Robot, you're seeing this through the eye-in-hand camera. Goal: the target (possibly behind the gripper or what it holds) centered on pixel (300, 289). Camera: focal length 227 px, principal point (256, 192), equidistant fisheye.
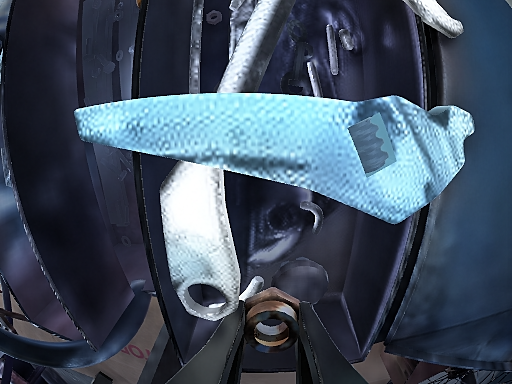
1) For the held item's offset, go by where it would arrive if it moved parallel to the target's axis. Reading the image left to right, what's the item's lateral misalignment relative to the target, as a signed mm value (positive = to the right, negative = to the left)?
-15.5 mm
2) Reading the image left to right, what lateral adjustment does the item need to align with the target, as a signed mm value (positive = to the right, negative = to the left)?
+15.5 mm
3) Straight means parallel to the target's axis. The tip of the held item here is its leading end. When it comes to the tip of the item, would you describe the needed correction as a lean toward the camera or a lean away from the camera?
Toward
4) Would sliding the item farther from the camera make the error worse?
No
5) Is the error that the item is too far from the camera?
No
